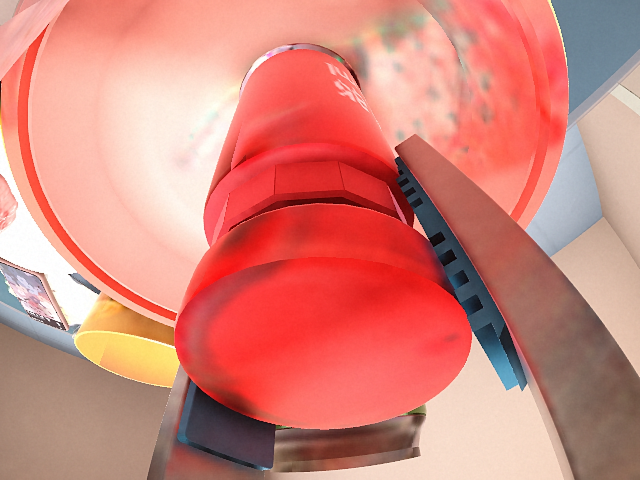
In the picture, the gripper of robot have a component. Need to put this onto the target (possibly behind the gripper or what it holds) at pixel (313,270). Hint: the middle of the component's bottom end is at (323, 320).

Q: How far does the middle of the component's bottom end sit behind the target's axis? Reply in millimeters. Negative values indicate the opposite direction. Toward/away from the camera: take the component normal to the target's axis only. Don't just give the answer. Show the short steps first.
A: Leading end at (323, 320), target at (313, 270)
Gap along the axis ≈ 11.6 mm
Pushed straight on, it lands at (318, 269)
Its miss has a component of 0.7 px toward the viewer
Scale that way ≈ 2.97 px/mm
Offset = 0.7 / 2.97 = 0.2 mm
Answer: -0.2

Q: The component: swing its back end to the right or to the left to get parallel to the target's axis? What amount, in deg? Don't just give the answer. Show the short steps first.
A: Leading end at (323, 320)
10 mm back along its center line: (323, 367)
If it were straight, that would be at (328, 373)
The difference has a component of 4.4 px to the left
At about 6.27 px/mm, that's 4.4 / 6.27 = 0.7 mm
Its back end leans asin(0.7 / 10) = 4° that way, so its leading end points to the right
Answer: 4° right

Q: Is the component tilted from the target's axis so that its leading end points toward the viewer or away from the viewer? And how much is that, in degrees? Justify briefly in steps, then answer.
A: Leading end at (323, 320)
10 mm back along its center line: (323, 367)
If it were straight, that would be at (328, 373)
The difference has a component of 4.6 px toward the viewer
At about 1.83 px/mm, that's 4.6 / 1.83 = 2.5 mm
Its back end leans asin(2.5 / 10) = 14° that way, so its leading end points away from the viewer
Answer: 14° away
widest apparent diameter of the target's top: 202 px
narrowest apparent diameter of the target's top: 126 px
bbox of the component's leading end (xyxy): [192, 199, 453, 385]
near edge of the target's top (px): (305, 189)
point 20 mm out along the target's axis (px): (321, 366)
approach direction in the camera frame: [-0.08, -0.74, 0.67]
